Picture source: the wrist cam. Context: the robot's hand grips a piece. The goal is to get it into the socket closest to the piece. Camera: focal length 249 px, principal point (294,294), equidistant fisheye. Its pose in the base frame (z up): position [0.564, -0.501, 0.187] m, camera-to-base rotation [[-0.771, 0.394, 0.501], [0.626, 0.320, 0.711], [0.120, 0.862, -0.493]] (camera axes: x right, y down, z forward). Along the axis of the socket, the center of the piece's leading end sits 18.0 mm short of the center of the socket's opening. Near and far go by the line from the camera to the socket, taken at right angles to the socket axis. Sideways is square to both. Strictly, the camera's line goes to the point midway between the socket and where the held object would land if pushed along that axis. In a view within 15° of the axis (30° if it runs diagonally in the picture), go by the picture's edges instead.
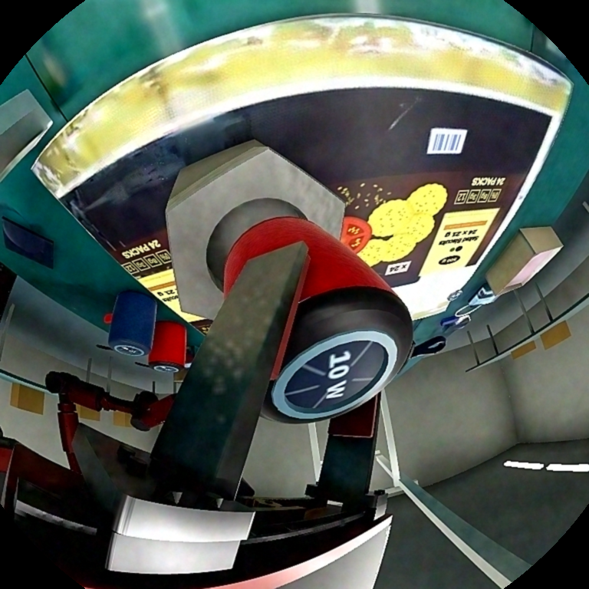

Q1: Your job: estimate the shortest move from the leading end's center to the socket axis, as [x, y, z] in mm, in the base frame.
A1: [0.4, -8.5, -0.9]
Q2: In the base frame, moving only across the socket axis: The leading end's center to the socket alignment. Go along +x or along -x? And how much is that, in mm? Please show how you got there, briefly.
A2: Move right ≈ -2.3 mm, along [-0.85, 0.28, -0.44]
Move to the far side ≈ -8.2 mm, along [0.20, 0.95, 0.23]
x: -2.3 × -0.85 + -8.2 × 0.2 = 0.3 mm
Answer: +x, 0.3 mm
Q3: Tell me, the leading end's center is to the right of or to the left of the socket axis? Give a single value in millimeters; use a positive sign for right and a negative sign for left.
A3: 2.3
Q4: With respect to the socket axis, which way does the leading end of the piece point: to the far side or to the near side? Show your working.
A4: If it were straight, the piece would be seen about 36° from end-on
It's seen about 31° from end-on
Its rear end leans 36 - 31 = 5° to the near side, so its leading end points to the far side
Answer: Far side
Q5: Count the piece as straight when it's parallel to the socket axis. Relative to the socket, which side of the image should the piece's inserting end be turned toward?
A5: Left
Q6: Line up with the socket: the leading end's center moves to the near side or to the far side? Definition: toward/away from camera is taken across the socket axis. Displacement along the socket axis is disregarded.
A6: Near side
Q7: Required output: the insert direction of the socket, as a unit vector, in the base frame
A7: [0.48, 0.11, -0.87]
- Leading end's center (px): (282,271)
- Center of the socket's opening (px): (263,254)
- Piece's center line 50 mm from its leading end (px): (306,319)
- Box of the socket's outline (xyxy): [206, 198, 315, 302]
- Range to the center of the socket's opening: 17.1 cm
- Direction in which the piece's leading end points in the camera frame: [-0.27, -0.53, 0.80]
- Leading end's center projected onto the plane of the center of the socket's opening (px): (272,260)
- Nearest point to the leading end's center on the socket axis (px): (272,265)
